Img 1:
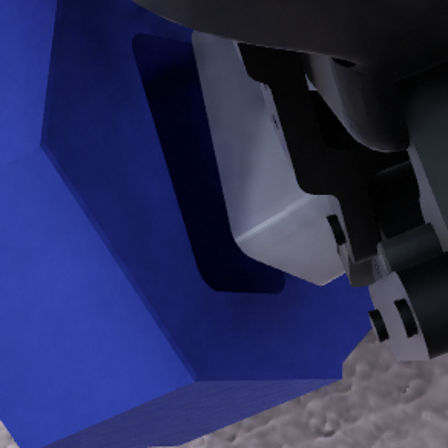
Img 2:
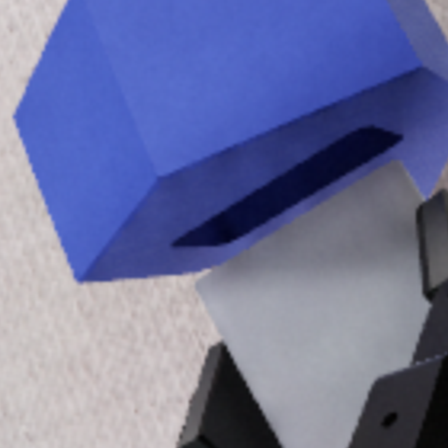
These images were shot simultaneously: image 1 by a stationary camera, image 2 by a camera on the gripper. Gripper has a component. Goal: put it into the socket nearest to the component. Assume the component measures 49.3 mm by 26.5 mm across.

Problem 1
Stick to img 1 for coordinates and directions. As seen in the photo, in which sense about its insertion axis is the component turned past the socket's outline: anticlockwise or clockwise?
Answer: clockwise
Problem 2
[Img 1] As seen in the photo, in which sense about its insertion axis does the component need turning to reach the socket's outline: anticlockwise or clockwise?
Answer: anticlockwise
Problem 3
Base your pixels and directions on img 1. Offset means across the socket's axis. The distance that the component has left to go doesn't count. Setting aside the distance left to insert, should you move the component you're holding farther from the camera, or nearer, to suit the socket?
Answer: Nearer
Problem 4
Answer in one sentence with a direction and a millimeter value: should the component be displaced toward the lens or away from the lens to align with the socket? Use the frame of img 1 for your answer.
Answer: It should be displaced 2.5 mm toward the lens.
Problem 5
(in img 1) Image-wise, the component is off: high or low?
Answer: Low
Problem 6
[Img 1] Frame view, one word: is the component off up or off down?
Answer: down
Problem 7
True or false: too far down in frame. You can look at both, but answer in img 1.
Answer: True
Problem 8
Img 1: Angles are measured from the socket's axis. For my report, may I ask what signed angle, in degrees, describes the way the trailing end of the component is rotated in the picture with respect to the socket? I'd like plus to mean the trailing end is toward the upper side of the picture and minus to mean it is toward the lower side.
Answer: +5°
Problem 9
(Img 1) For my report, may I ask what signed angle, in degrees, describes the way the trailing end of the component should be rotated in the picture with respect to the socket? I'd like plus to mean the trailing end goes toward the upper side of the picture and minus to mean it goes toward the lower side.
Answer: -5°
